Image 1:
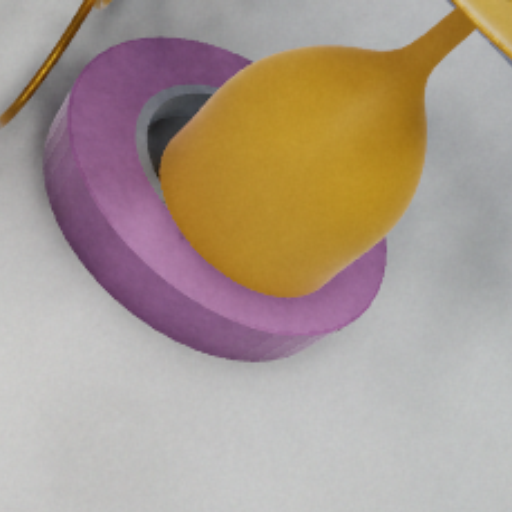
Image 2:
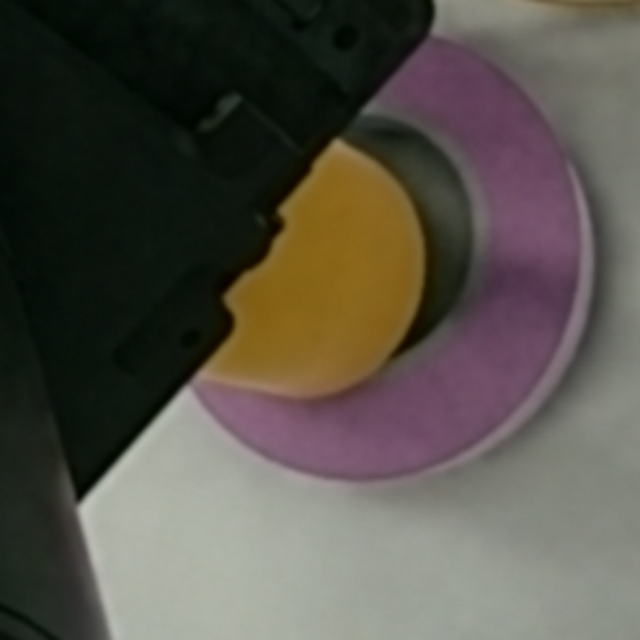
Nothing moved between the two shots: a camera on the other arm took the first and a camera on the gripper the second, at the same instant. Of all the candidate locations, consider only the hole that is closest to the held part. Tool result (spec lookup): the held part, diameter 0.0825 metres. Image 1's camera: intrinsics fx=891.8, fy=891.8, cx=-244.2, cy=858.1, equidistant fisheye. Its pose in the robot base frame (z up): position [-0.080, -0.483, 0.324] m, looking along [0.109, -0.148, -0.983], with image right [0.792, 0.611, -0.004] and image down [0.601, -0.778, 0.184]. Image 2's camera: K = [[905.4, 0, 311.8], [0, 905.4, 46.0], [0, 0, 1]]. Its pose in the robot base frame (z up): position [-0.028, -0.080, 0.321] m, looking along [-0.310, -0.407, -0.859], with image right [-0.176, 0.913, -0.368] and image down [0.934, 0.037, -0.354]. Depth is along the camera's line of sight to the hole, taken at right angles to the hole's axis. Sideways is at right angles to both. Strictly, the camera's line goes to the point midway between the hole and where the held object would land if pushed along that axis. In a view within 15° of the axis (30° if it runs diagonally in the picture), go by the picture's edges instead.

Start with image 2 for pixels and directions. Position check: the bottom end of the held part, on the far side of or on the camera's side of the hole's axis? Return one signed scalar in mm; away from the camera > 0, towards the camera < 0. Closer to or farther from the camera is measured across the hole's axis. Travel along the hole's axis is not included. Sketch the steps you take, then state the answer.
Image 2: leading end at (304, 264), hole at (349, 233)
Image 1: leading end at (253, 207), hole at (240, 173)
Let g be the gap along the axis, d the offset away from image 2's camera, and s the offset downward in image 2
s ≈ 15.1 mm
In image 2 it looks 8.6 mm out along the axis: 0.37 g + 0.93 d - 0.06 s = 8.6
In image 1 it looks -7.5 mm out along the axis: 0.71 g - 0.69 d - 0.15 s = -7.5
Solving: g = 1.8 mm, d = 9.5 mm
Answer: 9.5
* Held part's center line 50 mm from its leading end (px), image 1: (314, 150)
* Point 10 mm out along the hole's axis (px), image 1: (251, 161)
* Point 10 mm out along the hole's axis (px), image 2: (339, 228)
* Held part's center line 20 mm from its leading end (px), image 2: (280, 254)
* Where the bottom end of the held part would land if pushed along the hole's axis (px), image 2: (306, 265)
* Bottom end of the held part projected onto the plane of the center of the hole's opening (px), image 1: (250, 209)
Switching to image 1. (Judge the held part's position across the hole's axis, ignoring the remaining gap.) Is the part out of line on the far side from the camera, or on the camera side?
On the camera side, 12.3 mm.
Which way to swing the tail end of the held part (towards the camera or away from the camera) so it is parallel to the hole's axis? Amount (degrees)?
Away, 1°
